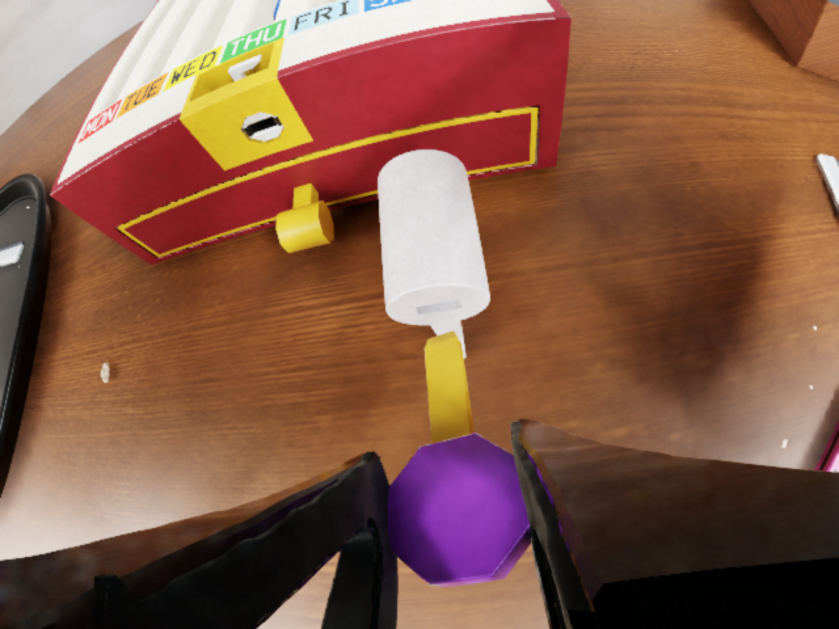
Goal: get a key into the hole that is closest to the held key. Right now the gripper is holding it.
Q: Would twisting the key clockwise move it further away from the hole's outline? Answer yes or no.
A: No
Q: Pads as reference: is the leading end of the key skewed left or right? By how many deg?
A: right, 1.1°
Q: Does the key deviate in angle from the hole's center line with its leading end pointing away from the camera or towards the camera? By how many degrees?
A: away, 22.5°
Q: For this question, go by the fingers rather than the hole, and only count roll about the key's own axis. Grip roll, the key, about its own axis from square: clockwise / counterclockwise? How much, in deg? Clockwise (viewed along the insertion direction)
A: counterclockwise, 9.7°
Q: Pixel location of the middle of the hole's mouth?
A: (438, 307)
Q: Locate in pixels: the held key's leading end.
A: (441, 335)
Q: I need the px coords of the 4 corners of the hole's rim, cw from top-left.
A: (414, 307), (459, 300), (461, 308), (418, 314)
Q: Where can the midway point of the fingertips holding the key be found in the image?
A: (450, 473)
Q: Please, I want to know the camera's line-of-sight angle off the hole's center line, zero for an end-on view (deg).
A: 68.8°
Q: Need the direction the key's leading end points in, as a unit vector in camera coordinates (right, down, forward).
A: [-0.05, -0.73, 0.68]
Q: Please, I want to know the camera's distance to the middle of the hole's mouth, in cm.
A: 9.6 cm
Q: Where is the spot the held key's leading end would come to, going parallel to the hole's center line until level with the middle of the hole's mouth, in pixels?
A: (438, 308)
